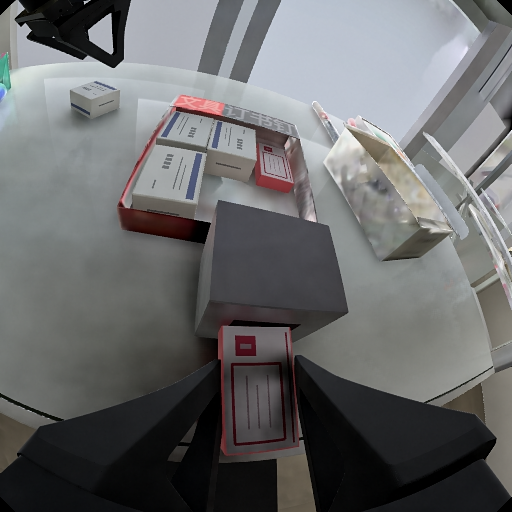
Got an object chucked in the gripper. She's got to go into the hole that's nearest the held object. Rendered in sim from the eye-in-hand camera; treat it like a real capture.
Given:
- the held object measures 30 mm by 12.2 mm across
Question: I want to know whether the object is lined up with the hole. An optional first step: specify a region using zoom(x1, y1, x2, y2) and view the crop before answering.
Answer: zoom(190, 290, 370, 470)
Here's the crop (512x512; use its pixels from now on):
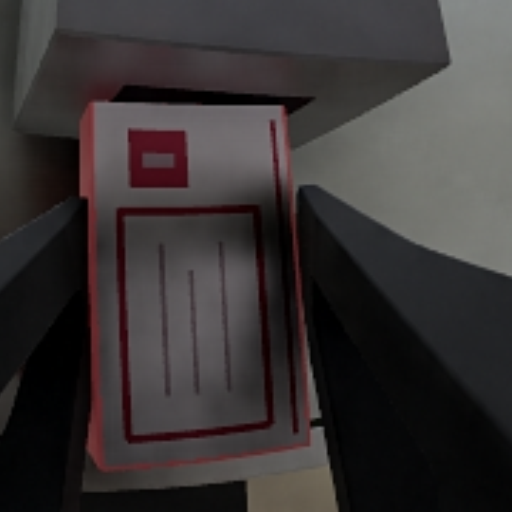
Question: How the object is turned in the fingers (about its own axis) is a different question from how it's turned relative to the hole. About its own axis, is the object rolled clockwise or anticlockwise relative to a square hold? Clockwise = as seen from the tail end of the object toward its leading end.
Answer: clockwise
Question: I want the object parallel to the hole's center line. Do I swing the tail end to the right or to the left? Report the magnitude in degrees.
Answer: 1 deg left
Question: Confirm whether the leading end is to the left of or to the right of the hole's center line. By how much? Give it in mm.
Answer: 4.8 mm left
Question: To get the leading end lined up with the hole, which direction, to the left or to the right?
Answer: right
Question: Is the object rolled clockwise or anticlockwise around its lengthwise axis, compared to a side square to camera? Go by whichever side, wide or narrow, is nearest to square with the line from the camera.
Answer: clockwise
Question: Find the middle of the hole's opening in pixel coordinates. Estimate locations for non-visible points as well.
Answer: [211, 104]
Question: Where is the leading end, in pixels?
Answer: [180, 113]
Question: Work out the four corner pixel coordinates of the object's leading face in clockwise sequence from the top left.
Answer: [89, 100], [285, 104], [257, 122], [79, 119]
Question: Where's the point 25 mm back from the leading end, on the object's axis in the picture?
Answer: [188, 274]
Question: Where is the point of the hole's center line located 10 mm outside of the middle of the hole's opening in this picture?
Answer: [213, 166]
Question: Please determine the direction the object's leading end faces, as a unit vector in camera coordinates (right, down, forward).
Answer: [-0.05, -0.86, 0.51]
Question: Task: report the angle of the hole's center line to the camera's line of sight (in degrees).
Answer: 74
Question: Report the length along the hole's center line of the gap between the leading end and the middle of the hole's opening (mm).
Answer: 1.5
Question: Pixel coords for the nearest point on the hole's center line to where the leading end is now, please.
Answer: [211, 114]
